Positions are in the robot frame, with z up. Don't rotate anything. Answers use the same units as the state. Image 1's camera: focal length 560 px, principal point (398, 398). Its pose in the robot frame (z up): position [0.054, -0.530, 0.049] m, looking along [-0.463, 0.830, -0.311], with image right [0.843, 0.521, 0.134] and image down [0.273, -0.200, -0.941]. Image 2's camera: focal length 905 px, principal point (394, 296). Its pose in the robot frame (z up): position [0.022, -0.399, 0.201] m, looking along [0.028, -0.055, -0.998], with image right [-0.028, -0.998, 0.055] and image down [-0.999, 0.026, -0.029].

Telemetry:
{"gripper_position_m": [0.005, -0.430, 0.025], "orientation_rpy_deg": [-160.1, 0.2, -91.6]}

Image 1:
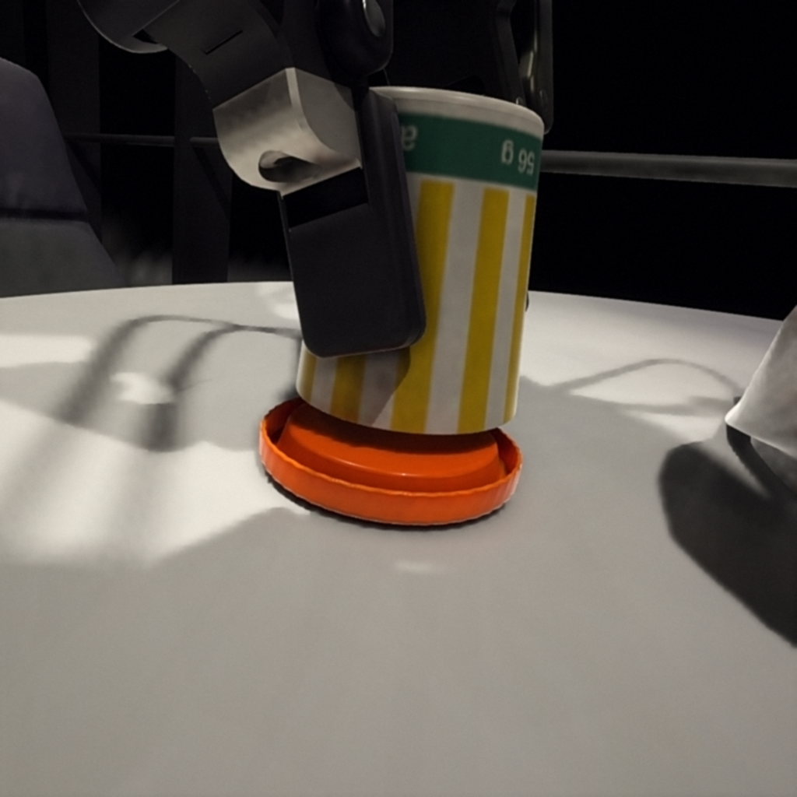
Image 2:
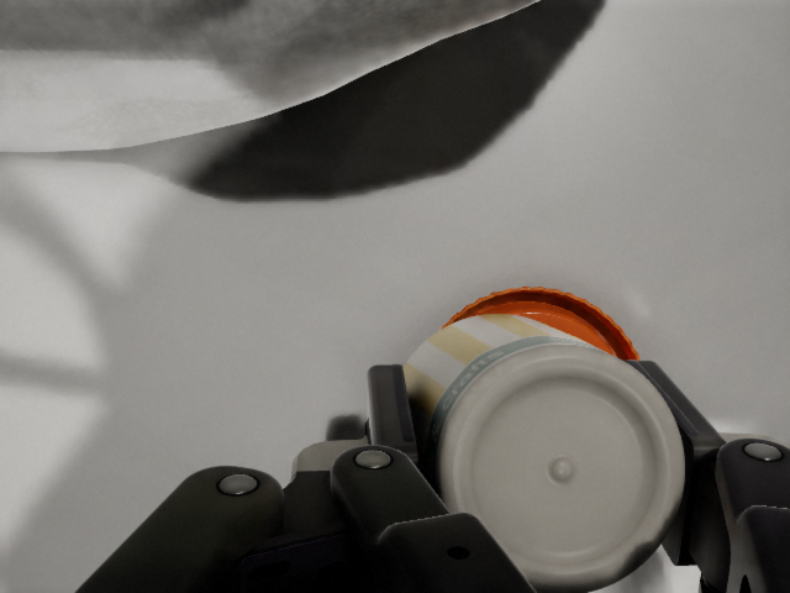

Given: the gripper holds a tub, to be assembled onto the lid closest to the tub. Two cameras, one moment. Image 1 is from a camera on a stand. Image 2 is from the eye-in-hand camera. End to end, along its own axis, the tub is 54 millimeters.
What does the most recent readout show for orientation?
[-160.1, 0.2, -91.6]

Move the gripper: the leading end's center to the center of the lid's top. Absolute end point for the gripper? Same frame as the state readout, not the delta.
[0.008, -0.439, 0.020]

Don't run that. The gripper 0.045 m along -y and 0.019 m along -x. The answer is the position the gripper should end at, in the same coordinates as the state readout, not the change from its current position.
[-0.014, -0.475, 0.025]
